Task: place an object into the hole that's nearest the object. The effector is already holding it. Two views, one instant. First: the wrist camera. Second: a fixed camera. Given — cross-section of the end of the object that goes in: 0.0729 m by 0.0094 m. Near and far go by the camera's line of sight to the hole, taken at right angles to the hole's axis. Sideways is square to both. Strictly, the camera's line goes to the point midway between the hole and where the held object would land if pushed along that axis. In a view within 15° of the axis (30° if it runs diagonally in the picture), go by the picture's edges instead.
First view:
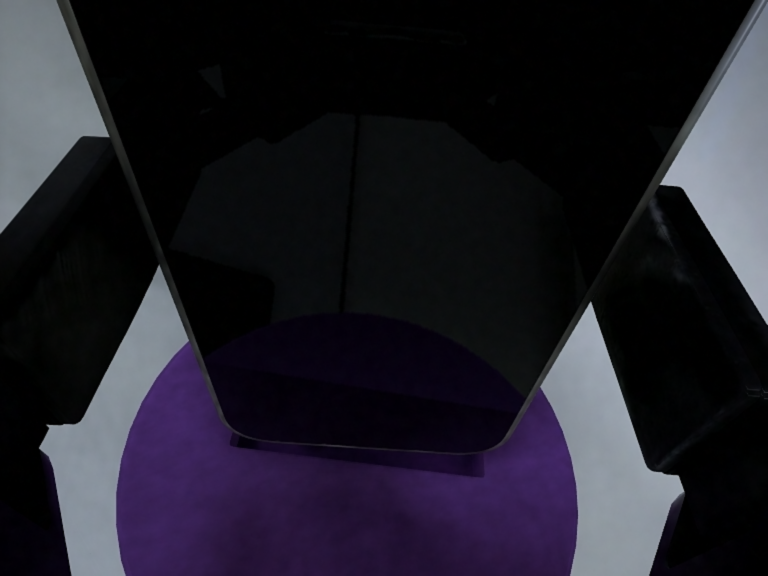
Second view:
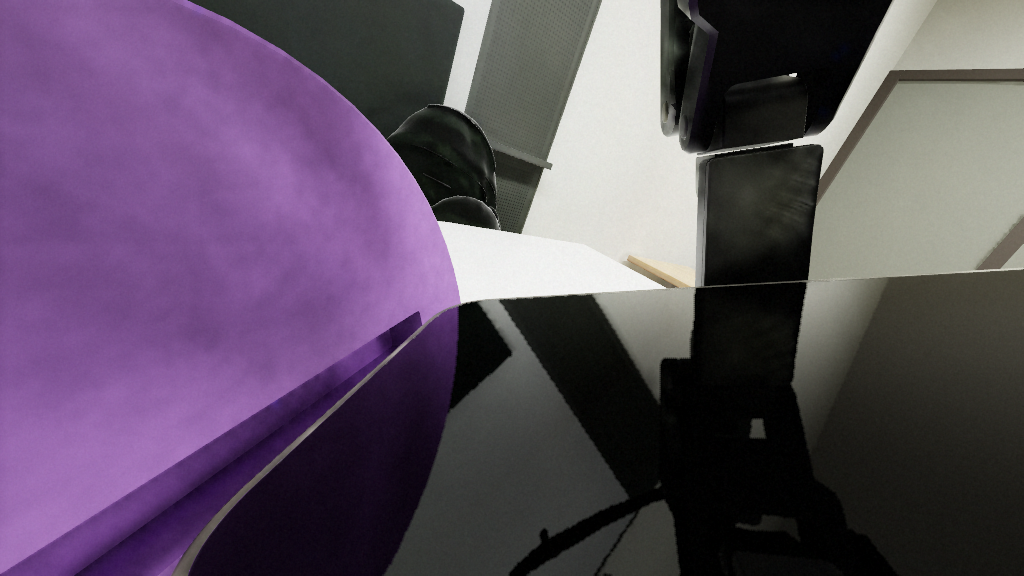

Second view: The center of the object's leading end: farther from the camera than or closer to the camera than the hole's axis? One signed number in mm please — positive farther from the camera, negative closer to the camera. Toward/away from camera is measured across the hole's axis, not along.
-1.9

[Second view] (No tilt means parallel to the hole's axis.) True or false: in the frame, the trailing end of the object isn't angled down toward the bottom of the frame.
True

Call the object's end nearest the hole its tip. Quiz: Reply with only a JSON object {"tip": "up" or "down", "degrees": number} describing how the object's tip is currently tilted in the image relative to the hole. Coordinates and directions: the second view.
{"tip": "down", "degrees": 2}

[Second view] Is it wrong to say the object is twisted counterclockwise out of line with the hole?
No

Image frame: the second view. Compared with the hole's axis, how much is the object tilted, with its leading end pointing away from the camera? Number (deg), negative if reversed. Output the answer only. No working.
-3

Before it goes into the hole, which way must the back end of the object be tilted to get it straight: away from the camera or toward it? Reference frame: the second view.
The back end must be tilted 3° toward the camera.

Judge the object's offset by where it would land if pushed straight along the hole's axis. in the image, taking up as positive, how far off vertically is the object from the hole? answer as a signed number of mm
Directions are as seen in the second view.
+2.5 mm

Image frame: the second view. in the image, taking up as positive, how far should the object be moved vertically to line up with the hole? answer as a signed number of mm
-2.5 mm
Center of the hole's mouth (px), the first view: (360, 443)
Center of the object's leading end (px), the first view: (364, 433)
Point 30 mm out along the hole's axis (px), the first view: (373, 393)
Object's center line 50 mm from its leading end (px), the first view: (374, 321)
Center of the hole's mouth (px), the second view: (322, 402)
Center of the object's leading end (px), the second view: (376, 392)
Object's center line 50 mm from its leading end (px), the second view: (677, 395)
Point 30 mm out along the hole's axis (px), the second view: (462, 413)
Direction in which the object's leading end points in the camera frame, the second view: [-0.97, 0.06, 0.22]
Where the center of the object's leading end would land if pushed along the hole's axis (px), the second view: (317, 389)
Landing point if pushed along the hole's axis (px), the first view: (359, 453)

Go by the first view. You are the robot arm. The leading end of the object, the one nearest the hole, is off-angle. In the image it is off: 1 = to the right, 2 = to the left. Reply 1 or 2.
1
